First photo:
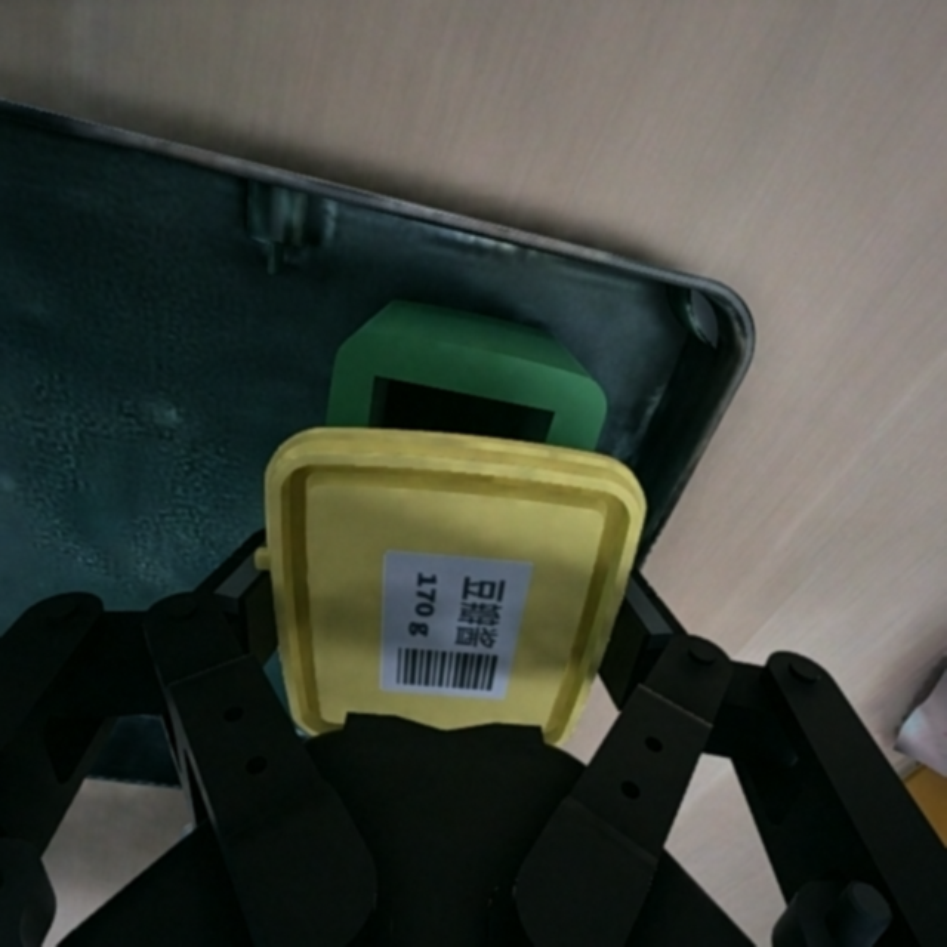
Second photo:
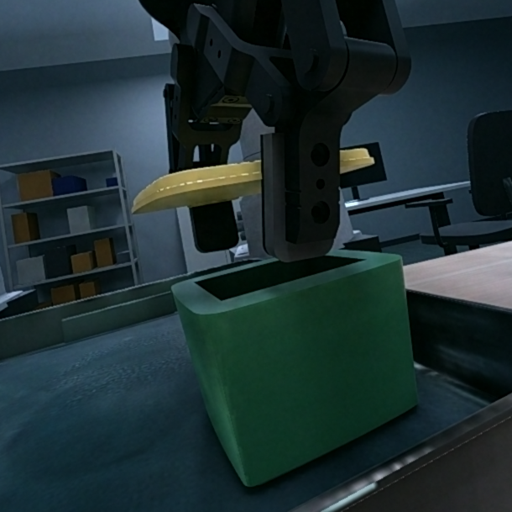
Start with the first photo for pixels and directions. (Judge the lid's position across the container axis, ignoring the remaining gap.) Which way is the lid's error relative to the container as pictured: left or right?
Left
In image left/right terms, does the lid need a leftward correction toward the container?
No
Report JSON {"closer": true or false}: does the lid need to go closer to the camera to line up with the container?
{"closer": true}
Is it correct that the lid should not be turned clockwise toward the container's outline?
No
